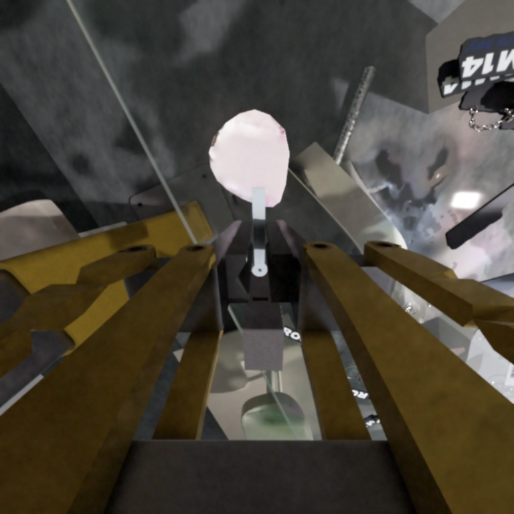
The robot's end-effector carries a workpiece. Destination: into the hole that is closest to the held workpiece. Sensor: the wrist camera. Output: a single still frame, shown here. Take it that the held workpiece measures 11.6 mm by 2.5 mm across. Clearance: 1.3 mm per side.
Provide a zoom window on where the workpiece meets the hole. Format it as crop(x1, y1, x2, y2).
crop(210, 220, 330, 340)
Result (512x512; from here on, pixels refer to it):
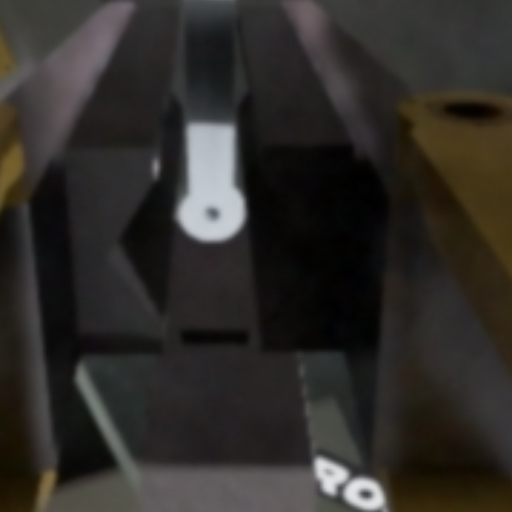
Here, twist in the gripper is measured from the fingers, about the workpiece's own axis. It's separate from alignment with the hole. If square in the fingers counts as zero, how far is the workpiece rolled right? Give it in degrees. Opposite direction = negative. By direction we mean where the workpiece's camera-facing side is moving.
+0.1
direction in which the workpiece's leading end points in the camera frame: [0.02, 0.87, 0.49]
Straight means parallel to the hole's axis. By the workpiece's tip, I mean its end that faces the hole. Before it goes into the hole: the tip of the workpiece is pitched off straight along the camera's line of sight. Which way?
Away from the lens
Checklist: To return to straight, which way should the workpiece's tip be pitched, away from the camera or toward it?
The tip should be pitched 8.3° toward the camera.
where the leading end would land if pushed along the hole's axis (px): (213, 355)
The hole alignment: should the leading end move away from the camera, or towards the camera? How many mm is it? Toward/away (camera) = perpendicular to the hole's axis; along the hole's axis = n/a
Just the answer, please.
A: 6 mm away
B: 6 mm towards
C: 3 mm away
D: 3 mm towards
A
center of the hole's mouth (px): (214, 337)
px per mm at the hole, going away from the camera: 2.8
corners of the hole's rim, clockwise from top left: (180, 329), (248, 330), (249, 344), (178, 344)
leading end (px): (211, 236)
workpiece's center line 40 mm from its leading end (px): (209, 32)
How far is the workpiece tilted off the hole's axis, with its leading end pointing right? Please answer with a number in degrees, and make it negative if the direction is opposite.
+0.1
